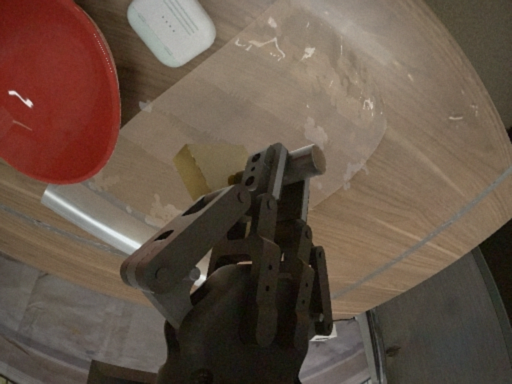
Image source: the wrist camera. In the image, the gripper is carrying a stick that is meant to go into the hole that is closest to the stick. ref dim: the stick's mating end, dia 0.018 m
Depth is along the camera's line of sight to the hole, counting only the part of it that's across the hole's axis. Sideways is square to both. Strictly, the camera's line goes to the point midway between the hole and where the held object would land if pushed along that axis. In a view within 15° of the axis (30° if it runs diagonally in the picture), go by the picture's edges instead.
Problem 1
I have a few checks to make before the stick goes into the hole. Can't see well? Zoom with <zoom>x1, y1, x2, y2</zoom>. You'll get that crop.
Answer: <zoom>180, 70, 330, 220</zoom>
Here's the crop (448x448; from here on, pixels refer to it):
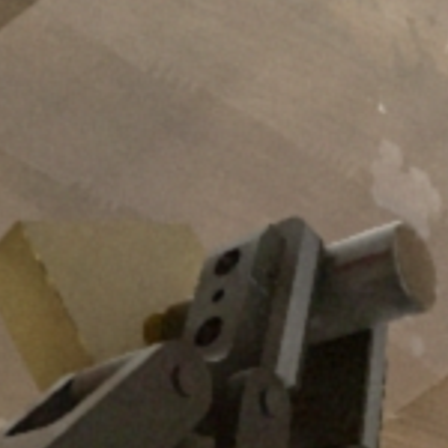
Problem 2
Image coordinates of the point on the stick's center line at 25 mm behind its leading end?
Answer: (267,313)
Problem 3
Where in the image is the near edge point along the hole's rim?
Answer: (156,363)
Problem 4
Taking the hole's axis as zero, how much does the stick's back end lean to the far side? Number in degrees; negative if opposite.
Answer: -12.1
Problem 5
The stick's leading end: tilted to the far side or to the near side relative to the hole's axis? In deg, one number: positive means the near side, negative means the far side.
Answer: -12.1
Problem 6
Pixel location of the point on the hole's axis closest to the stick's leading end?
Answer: (185,339)
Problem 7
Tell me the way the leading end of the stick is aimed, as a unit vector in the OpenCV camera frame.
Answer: [-0.74, 0.21, 0.63]
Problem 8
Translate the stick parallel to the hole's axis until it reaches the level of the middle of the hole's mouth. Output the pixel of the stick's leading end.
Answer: (174,348)
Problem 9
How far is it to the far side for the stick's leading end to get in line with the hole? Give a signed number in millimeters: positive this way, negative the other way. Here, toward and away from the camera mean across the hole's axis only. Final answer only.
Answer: 0.3
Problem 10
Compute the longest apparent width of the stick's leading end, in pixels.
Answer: 76
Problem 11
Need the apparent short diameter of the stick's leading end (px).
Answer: 51
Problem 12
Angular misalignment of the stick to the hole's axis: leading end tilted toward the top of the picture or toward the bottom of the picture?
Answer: Up
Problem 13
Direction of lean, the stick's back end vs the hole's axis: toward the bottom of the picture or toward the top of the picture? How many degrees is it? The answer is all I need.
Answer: 15.0° down
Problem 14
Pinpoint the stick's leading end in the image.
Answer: (185,339)
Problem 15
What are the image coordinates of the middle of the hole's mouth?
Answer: (174,348)
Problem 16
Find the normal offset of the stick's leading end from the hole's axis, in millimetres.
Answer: 0.3
